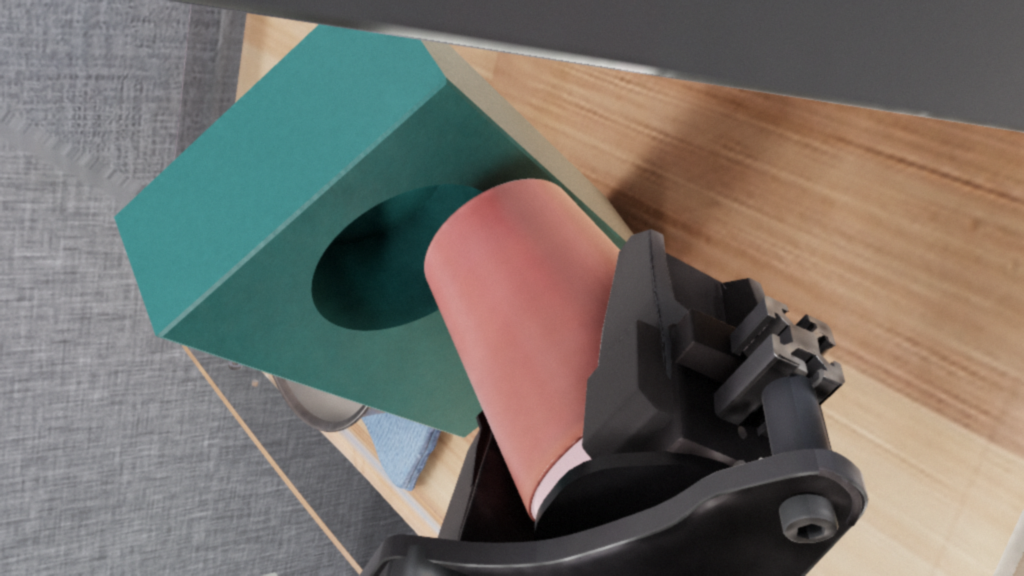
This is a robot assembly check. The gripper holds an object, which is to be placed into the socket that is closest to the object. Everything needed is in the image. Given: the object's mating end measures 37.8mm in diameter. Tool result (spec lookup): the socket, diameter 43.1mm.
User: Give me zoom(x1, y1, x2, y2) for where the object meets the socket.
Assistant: zoom(210, 0, 730, 520)
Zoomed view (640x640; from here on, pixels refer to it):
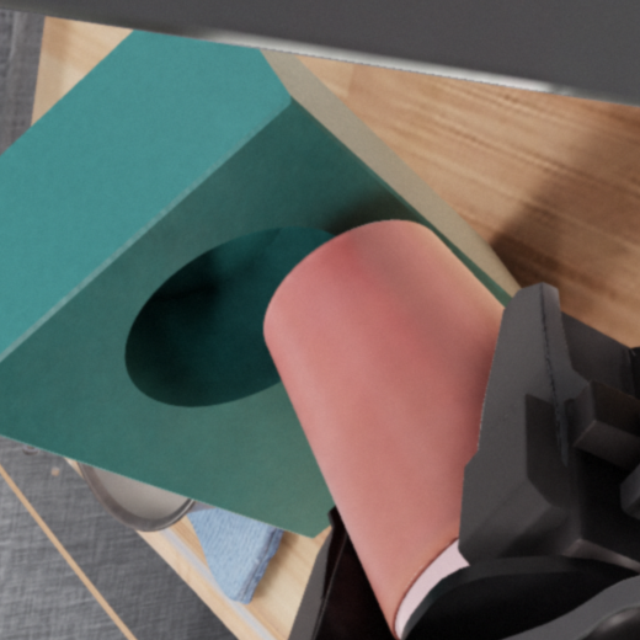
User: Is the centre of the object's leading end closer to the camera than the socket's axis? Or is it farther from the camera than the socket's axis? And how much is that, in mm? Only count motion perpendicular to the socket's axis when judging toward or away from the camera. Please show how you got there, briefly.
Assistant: Leading end at (354, 294), socket at (247, 322)
Gap along the axis ≈ 9.6 mm
Pushed straight in, it lands at (328, 254)
Its miss has a component of 17.2 px closer to the camera
Scale that way ≈ 3.51 px/mm
Offset = 17.2 / 3.51 = 4.9 mm
Final answer: 4.9 mm closer
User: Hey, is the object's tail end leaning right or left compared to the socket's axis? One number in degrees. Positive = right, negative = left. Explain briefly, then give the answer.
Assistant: Leading end at (354, 294)
30 mm back along its center line: (445, 433)
If it were straight, that would be at (444, 436)
The difference has a component of 2.4 px right
At about 6.72 px/mm, that's 2.4 / 6.72 = 0.4 mm
Its tail end leans asin(0.4 / 30) = 1° that way, so its leading end points left
Final answer: 1
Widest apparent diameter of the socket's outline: 256 px
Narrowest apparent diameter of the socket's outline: 149 px
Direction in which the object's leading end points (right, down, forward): [-0.46, -0.71, 0.53]
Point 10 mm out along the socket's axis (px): (271, 365)
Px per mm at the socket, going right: 5.9
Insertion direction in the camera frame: [-0.45, -0.73, 0.52]
